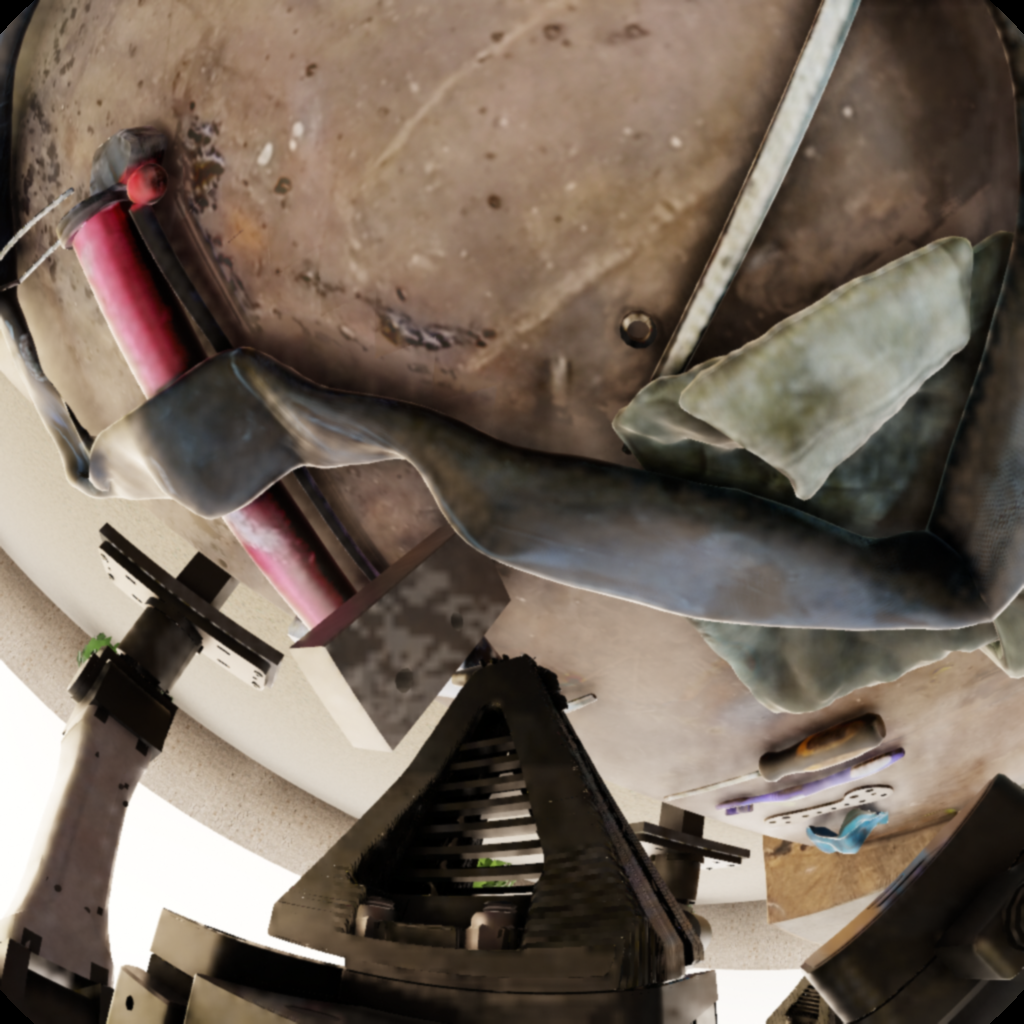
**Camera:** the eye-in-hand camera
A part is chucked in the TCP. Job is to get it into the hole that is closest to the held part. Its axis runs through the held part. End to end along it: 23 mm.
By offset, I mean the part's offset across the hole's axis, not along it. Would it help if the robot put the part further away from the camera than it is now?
Yes
